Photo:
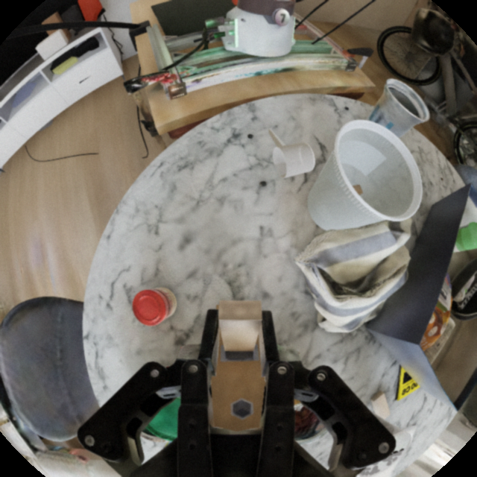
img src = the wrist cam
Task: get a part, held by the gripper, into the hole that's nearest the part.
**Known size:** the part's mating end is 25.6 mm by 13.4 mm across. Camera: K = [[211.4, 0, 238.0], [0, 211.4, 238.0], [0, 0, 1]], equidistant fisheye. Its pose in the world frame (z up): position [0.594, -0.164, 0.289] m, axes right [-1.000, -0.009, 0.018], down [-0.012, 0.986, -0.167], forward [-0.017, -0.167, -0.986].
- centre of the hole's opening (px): (239, 352)
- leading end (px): (239, 344)
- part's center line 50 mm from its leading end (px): (239, 325)
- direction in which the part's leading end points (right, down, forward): [0.00, 0.70, 0.71]
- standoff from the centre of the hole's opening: 0.010 m
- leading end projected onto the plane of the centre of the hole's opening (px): (239, 350)
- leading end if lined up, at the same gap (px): (239, 346)
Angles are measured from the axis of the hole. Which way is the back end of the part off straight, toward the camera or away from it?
Toward the camera, by 21°.
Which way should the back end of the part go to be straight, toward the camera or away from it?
Away from the camera, by 21°.
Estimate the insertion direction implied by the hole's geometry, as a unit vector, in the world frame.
[-0.03, 0.83, -0.56]
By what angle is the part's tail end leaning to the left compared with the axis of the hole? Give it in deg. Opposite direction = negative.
-1
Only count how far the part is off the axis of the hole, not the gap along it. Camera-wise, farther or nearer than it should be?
Farther
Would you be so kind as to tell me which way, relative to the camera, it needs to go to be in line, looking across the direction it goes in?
Toward the camera
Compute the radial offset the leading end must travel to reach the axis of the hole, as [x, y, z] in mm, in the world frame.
[-0.2, 1.5, 2.3]
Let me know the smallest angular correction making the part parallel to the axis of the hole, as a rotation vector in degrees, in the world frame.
[21, 1, 0]
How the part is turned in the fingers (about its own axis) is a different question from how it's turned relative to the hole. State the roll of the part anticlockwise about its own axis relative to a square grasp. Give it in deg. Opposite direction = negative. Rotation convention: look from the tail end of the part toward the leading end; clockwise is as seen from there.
1
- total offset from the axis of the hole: 0.003 m
